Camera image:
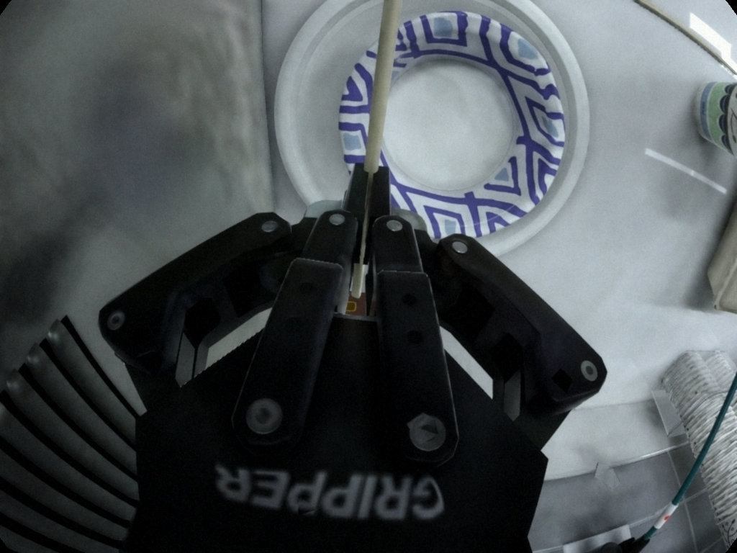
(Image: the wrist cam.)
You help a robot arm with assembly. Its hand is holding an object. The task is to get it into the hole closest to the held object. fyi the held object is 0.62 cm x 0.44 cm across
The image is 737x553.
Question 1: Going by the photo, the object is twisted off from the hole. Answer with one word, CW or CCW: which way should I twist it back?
CCW
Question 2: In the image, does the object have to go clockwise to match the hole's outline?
No.
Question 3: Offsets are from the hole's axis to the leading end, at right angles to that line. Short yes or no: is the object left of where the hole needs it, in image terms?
No
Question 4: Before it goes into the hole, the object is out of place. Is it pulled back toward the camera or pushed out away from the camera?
Pushed out
